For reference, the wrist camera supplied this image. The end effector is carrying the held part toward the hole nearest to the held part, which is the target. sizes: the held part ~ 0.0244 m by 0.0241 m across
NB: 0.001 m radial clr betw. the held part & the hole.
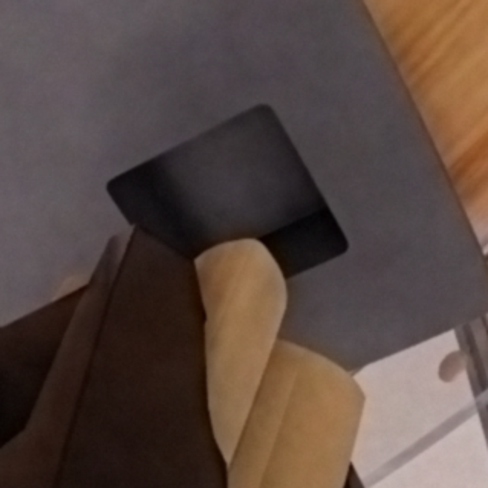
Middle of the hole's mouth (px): (228, 217)
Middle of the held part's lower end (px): (214, 341)
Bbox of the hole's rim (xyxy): [100, 99, 352, 316]
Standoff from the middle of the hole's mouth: 31.6 mm
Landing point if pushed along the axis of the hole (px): (232, 193)
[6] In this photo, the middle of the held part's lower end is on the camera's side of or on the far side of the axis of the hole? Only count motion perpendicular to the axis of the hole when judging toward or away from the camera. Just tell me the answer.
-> Camera's side
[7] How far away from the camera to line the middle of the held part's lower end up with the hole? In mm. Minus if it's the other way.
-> 4.0
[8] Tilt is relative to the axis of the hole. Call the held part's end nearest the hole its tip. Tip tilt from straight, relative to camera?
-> 14.3° toward the camera.
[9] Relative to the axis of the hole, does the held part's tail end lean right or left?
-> Left
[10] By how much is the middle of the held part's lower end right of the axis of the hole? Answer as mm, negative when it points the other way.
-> 0.1
